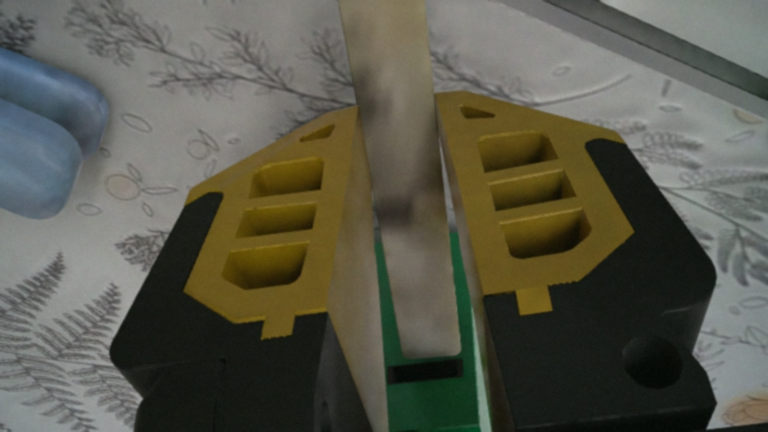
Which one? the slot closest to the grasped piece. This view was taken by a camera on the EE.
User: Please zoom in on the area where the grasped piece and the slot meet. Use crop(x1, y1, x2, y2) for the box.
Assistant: crop(330, 170, 570, 410)
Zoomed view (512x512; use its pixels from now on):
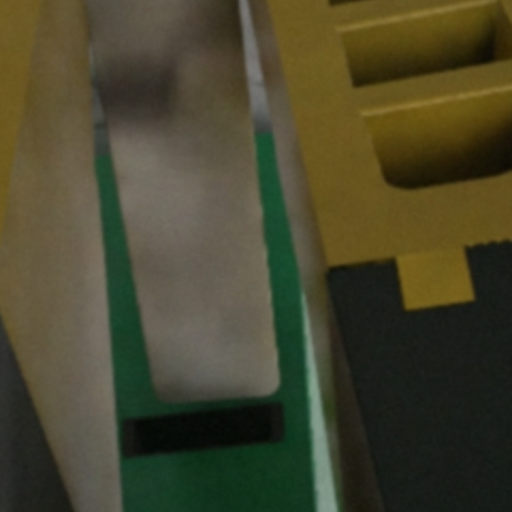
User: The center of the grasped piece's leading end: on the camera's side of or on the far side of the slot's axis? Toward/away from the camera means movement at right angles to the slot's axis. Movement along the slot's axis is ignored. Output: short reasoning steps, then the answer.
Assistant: Leading end at (217, 390), slot at (202, 430)
Gap along the axis ≈ 3.6 mm
Pushed straight in, it lands at (222, 410)
Its miss has a component of 13.3 px away from the camera
Scale that way ≈ 7.12 px/mm
Offset = 13.3 / 7.12 = 1.9 mm
So: Far side
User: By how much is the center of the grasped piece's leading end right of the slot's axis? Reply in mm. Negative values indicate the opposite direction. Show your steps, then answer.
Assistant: Leading end at (217, 390), slot at (202, 430)
Gap along the axis ≈ 3.6 mm
Pushed straight in, it lands at (222, 410)
Its miss has a component of 25.0 px right
Scale that way ≈ 8.94 px/mm
Offset = 25.0 / 8.94 = 2.8 mm
So: +2.8
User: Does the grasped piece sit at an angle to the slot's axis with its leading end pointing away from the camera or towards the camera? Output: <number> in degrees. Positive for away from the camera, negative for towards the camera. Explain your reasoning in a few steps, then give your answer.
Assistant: If it were straight, the grasped piece would be seen about 39° from end-on
It's seen about 38° from end-on
Its rear end leans 39 - 38 = 1° towards the camera, so its leading end points away from the camera
So: +1
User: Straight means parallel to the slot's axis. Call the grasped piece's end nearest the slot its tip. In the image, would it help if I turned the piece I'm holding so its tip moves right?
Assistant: Yes
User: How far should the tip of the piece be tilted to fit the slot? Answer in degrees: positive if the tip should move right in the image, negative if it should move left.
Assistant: +4°
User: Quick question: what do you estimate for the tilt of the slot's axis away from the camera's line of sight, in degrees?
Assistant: 38 degrees
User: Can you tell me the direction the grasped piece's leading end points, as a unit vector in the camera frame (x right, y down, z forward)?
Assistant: [0.13, 0.73, 0.67]
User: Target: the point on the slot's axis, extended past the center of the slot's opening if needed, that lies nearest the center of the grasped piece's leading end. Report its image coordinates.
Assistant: (196, 410)
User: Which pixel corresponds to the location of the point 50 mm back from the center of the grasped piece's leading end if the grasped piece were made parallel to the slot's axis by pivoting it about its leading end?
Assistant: (126, 53)
